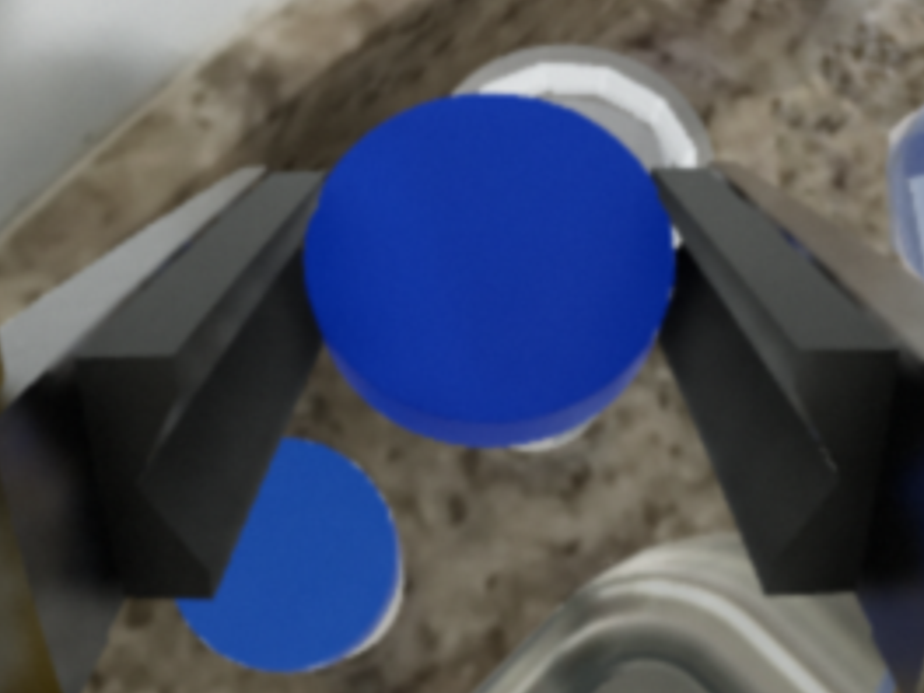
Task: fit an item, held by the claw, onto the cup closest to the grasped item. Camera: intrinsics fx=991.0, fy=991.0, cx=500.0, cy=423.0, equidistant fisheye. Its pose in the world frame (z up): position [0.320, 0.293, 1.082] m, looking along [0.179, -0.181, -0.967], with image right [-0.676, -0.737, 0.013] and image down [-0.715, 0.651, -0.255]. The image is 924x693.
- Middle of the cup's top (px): [572, 167]
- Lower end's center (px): [489, 278]
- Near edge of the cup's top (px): [562, 285]
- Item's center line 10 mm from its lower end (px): [489, 242]
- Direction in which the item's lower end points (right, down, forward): [-0.01, 0.29, 0.96]
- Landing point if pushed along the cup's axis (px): [489, 313]
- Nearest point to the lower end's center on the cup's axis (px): [579, 122]
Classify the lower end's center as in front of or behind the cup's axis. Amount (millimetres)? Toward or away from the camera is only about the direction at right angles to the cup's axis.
25 mm in front
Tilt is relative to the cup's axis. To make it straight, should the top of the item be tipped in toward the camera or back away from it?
It should be tipped 2 degrees in toward the camera.
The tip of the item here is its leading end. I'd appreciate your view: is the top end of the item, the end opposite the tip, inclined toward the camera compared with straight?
No
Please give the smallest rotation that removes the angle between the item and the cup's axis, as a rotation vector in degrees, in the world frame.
[-2, -2, 0]
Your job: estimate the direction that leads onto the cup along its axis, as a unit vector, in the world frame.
[0.00, 0.00, -1.00]
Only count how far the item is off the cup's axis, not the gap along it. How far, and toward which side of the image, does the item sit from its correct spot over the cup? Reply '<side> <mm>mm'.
left 10mm
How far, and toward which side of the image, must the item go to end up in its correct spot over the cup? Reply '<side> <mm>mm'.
right 10mm
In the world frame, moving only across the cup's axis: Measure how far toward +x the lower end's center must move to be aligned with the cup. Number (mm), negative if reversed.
9
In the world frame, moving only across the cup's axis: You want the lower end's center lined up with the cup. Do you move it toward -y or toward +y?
-y
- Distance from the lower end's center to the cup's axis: 27 mm
